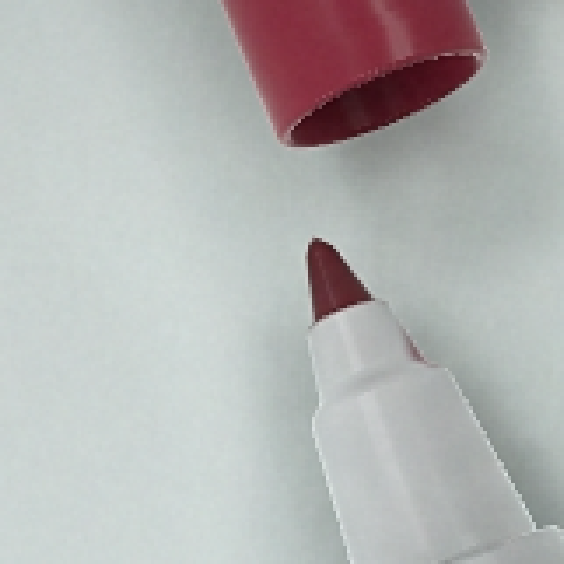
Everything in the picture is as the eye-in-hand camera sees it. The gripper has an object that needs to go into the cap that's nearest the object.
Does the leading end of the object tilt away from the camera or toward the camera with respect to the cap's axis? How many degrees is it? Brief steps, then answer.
If it were straight, the object would be seen about 81° from end-on
It's seen about 74° from end-on
Its back end leans 81 - 74 = 7° toward the camera, so its leading end points away from the camera
Answer: 7° away
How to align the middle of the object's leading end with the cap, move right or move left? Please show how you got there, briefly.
Leading end at (313, 235), cap at (384, 101)
Gap along the axis ≈ 6.1 mm
Pushed straight in, it lands at (276, 150)
Its miss has a component of 119.1 px left
Scale that way ≈ 14.59 px/mm
Offset = 119.1 / 14.59 = 8.2 mm
Answer: right
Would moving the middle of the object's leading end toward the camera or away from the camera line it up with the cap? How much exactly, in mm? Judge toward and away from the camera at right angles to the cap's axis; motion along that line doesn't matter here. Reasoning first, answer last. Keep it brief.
Leading end at (313, 235), cap at (384, 101)
Gap along the axis ≈ 6.1 mm
Pushed straight in, it lands at (276, 150)
Its miss has a component of 4.5 px away from the camera
Scale that way ≈ 3.33 px/mm
Offset = 4.5 / 3.33 = 1.4 mm
Answer: 1.4 mm toward
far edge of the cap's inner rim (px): (390, 122)
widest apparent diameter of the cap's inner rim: 200 px
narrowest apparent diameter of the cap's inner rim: 46 px
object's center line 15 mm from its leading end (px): (396, 436)
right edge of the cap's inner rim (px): (478, 62)
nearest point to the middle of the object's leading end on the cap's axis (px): (420, 187)
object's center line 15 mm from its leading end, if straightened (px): (400, 437)
